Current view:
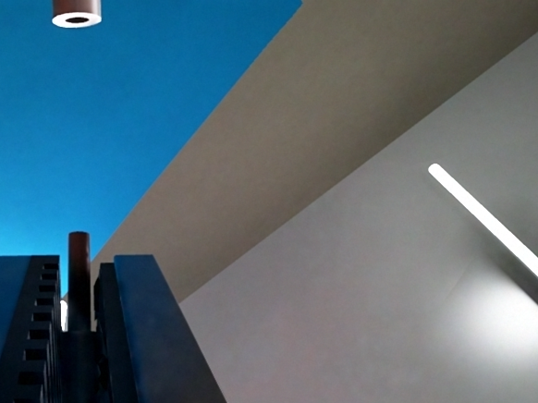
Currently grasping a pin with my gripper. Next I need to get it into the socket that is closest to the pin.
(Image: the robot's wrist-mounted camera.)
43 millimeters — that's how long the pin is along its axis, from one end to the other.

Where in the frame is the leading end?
(78, 232)
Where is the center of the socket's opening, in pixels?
(77, 19)
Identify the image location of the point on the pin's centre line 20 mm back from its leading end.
(79, 369)
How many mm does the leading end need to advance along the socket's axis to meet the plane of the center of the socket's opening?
27.4 mm
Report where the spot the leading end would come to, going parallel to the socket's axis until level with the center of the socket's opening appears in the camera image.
(77, 12)
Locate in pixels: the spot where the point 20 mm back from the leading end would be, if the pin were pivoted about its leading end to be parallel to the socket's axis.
(79, 361)
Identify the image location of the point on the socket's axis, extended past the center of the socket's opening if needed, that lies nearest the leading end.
(78, 231)
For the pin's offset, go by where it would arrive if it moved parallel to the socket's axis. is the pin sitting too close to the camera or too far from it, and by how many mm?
too close to the camera, 2.6 mm
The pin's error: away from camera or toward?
Toward the camera.
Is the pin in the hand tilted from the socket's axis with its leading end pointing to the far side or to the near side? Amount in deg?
far side, 22 deg
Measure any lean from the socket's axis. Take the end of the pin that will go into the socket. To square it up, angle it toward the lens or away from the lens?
Toward the lens
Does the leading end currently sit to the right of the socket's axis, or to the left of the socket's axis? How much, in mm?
right, 0.1 mm
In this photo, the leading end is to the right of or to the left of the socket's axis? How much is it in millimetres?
right, 0.1 mm
